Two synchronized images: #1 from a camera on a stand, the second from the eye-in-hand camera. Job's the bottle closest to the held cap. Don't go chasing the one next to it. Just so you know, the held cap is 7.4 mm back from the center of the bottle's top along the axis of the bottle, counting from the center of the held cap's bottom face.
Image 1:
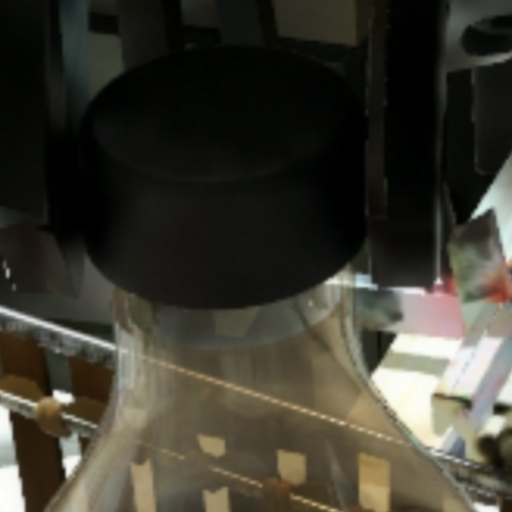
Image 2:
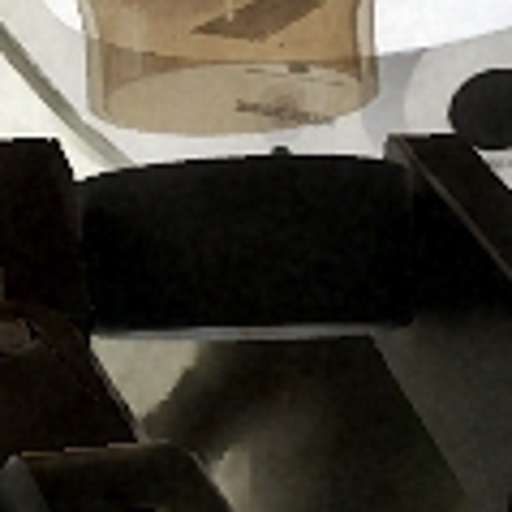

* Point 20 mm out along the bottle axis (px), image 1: (219, 120)
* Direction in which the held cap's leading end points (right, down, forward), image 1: [0.02, 0.80, 0.60]
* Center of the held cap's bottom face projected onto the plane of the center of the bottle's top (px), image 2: (230, 99)
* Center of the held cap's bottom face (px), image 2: (234, 178)
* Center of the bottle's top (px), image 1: (234, 290)
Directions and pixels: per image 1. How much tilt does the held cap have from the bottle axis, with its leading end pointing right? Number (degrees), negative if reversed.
-1.2
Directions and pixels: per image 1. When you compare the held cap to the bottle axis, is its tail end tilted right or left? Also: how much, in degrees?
Right, 1.2 degrees
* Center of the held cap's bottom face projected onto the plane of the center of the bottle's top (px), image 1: (233, 287)
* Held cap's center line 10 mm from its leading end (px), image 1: (222, 145)
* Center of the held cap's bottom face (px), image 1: (227, 226)
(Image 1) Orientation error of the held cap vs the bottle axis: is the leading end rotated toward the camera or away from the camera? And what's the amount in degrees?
Away, 5.4 degrees
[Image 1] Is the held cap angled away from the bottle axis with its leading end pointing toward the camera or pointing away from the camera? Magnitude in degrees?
Away, 5.4 degrees
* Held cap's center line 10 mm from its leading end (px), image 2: (241, 288)
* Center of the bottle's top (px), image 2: (232, 101)
